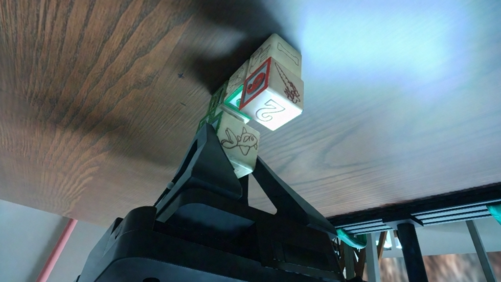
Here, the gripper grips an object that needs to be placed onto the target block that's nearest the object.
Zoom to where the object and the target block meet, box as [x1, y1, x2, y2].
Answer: [150, 40, 310, 200]
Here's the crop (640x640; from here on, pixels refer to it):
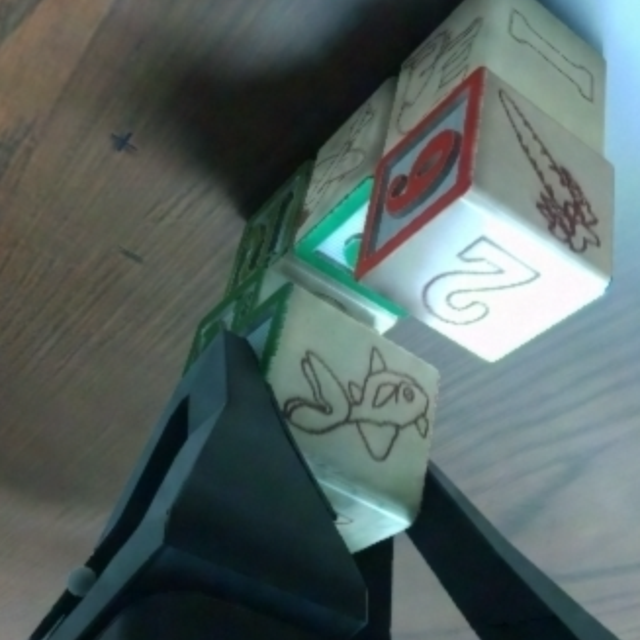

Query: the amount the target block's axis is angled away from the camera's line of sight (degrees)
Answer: 47

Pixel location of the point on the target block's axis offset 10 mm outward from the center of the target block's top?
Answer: (382, 290)

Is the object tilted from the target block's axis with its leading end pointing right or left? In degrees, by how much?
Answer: 0°

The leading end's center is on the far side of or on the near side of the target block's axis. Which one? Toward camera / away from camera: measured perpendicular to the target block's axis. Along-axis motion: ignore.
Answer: Near side

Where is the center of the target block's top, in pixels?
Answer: (389, 253)

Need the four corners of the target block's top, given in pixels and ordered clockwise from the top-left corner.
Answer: (286, 252), (372, 171), (496, 254), (403, 322)

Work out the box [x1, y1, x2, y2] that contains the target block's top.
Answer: [286, 171, 496, 322]

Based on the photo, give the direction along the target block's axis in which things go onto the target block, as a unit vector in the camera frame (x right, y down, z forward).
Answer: [0.13, -0.82, 0.56]

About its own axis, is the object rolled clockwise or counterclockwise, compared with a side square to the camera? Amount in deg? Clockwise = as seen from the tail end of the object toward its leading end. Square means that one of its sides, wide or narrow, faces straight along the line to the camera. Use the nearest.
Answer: 27° clockwise

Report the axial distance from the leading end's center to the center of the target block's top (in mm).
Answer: 37.8

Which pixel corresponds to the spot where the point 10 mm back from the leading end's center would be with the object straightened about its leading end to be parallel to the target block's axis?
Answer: (307, 408)

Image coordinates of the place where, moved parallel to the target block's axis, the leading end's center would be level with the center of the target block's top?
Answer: (353, 203)

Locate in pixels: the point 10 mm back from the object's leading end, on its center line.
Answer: (307, 408)
